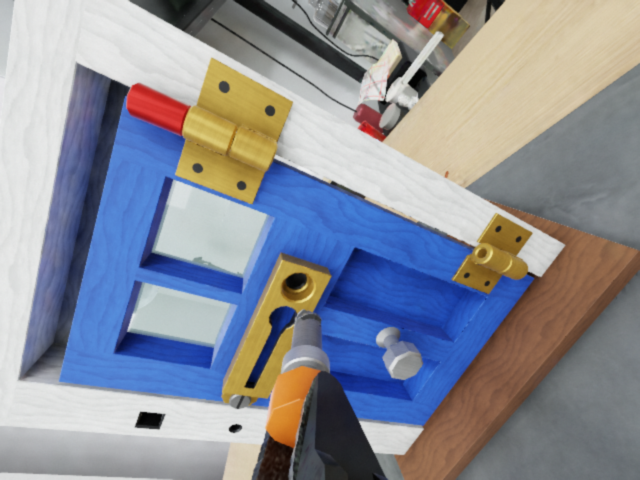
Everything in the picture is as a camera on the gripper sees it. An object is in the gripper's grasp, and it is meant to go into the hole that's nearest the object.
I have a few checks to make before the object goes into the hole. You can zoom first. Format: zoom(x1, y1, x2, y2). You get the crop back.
zoom(240, 220, 410, 390)
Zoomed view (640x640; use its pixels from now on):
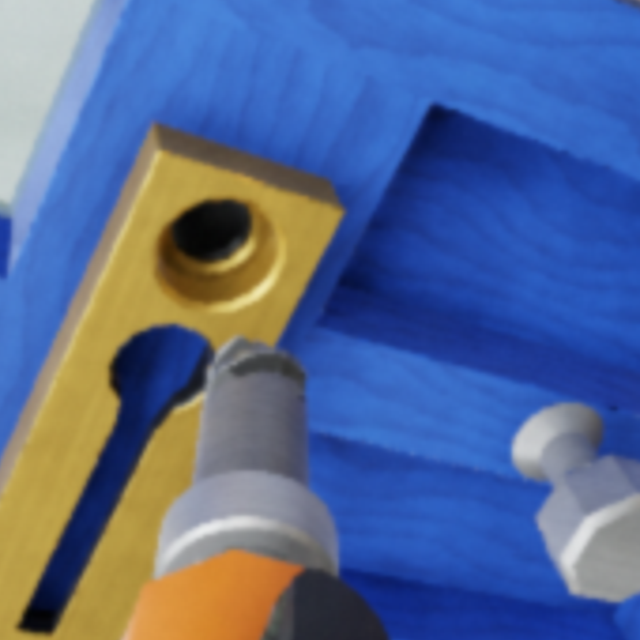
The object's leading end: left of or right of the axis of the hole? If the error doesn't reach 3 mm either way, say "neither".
neither
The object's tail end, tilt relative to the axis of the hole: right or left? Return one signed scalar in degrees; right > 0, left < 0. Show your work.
Leading end at (257, 346)
30 mm back along its center line: (249, 528)
If it were straight, that would be at (311, 533)
The difference has a component of 58.5 px left
At about 10.31 px/mm, that's 58.5 / 10.31 = 5.7 mm
Its tail end leans asin(5.7 / 30) = 11° that way, so its leading end points right
Answer: -11
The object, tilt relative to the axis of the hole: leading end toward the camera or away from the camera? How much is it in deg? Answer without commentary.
away, 5°
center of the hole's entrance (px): (219, 255)
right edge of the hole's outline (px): (278, 237)
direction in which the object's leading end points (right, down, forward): [-0.01, -0.34, 0.94]
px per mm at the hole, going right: 6.9
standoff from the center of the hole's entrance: 25.1 mm
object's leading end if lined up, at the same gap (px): (248, 362)
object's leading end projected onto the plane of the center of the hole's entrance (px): (227, 241)
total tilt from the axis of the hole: 12°
